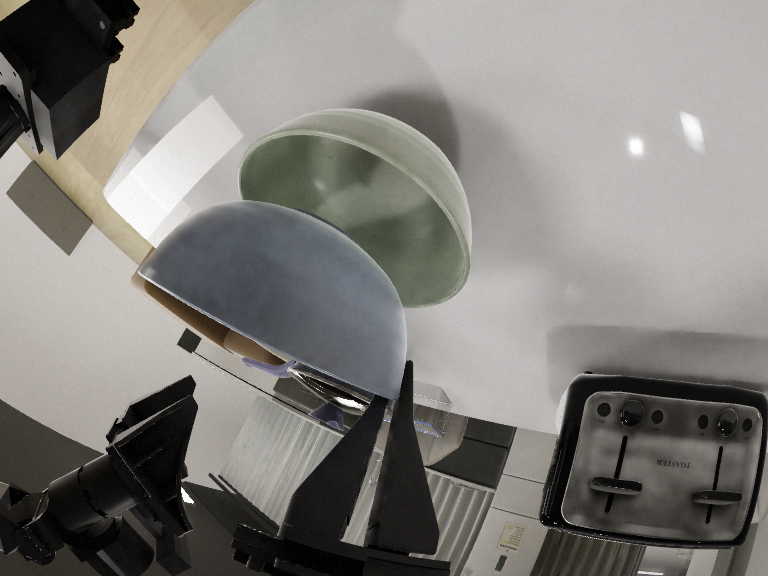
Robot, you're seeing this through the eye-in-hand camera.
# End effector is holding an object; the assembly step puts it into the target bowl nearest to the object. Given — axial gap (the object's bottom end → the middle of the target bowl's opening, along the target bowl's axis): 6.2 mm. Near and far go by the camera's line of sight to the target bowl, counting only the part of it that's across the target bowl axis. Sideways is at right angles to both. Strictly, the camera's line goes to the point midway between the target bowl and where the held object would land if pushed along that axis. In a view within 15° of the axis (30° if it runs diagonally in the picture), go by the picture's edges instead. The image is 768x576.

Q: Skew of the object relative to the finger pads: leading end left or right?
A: right

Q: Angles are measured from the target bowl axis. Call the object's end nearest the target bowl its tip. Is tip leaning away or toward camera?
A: toward

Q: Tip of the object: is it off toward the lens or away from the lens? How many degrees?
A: Toward the lens, 8°

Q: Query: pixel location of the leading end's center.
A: (317, 237)

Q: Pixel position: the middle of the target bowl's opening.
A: (343, 238)

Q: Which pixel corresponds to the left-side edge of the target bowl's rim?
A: (240, 177)

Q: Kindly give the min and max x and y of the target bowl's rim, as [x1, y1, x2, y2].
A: [240, 134, 463, 306]

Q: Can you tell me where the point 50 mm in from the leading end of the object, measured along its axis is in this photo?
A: (270, 327)

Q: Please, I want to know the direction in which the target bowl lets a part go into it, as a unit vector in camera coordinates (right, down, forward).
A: [0.37, -0.82, 0.44]

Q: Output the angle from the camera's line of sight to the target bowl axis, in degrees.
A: 60°

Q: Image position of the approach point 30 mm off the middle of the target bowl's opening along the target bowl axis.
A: (315, 287)

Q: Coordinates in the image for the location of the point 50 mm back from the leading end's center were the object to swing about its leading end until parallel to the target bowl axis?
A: (266, 322)

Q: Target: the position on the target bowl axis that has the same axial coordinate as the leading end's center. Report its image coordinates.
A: (337, 248)

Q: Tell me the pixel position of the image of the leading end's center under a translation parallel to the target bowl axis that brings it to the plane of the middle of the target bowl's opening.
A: (322, 228)

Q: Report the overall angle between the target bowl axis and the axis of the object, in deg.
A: 9°
